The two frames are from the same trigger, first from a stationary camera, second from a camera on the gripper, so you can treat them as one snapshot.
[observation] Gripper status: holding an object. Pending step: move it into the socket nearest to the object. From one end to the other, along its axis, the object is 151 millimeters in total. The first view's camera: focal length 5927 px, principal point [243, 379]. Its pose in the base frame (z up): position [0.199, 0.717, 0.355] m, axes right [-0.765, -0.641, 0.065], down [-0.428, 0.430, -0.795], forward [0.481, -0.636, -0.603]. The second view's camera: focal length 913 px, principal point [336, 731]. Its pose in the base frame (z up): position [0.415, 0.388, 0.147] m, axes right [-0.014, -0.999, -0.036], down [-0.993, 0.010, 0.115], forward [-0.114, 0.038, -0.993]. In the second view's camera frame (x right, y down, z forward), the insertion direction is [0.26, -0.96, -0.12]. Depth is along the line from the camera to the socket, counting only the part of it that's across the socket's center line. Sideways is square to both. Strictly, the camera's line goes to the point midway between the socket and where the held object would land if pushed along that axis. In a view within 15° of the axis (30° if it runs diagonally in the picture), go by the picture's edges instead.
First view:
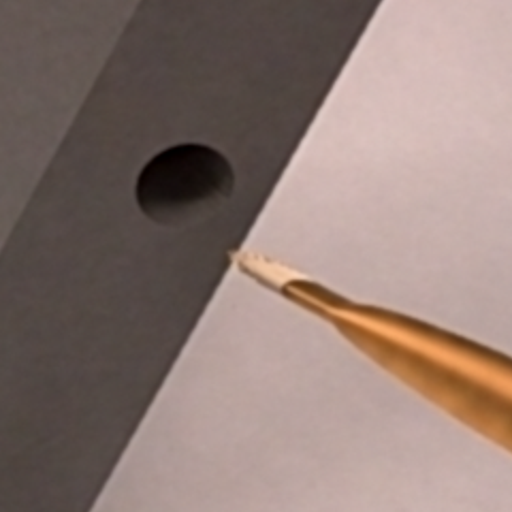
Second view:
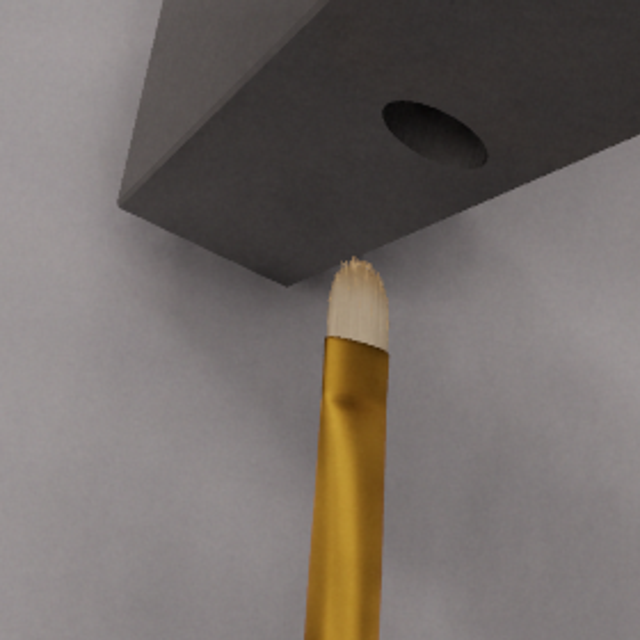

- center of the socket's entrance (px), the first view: [185, 185]
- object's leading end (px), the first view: [235, 255]
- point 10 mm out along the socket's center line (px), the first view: [248, 244]
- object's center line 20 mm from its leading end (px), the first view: [407, 347]
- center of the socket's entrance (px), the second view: [435, 136]
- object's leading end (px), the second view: [363, 258]
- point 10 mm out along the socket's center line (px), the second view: [407, 243]
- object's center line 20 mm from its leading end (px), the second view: [351, 470]
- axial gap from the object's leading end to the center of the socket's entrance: 13.1 mm
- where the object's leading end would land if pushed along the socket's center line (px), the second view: [400, 115]
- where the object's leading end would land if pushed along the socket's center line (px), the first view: [152, 178]
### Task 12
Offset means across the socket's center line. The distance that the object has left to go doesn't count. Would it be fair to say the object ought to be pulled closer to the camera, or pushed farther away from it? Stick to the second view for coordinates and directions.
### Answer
pushed
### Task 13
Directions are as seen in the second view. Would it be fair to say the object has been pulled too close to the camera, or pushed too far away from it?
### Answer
pulled
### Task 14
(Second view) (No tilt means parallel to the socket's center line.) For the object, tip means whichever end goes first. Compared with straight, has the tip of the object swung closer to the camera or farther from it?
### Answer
farther
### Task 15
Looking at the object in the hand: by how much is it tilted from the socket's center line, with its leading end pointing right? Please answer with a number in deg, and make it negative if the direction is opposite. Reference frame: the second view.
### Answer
-12
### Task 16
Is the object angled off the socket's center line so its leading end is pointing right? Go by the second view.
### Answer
no
